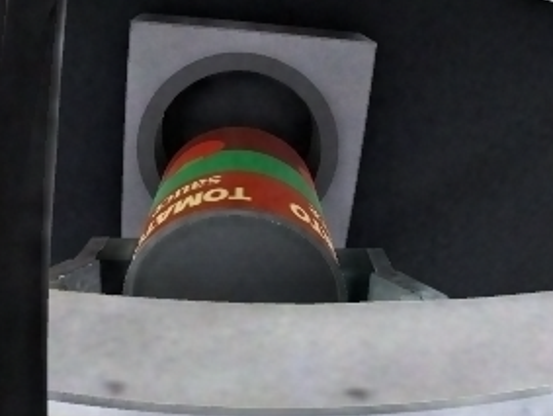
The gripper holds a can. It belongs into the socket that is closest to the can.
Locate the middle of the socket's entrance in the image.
[237, 153]

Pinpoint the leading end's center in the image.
[237, 200]

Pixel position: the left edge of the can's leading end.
[159, 202]

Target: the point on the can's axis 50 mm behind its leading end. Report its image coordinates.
[235, 260]

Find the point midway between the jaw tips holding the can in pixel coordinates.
[235, 268]

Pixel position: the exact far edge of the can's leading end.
[240, 267]

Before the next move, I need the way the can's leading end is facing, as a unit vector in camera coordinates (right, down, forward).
[-0.01, -0.19, 0.98]

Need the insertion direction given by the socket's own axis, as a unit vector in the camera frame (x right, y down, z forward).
[-0.03, -0.20, 0.98]

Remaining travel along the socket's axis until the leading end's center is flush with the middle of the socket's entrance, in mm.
0.9 mm

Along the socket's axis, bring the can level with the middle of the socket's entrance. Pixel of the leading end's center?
[237, 199]

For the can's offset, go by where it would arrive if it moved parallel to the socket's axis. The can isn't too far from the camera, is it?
Yes, it is.

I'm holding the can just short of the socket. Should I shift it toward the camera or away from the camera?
I should shift it toward the camera.

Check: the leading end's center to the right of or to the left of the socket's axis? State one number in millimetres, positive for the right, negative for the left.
-1.2

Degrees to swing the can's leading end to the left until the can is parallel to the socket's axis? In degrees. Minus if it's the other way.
1
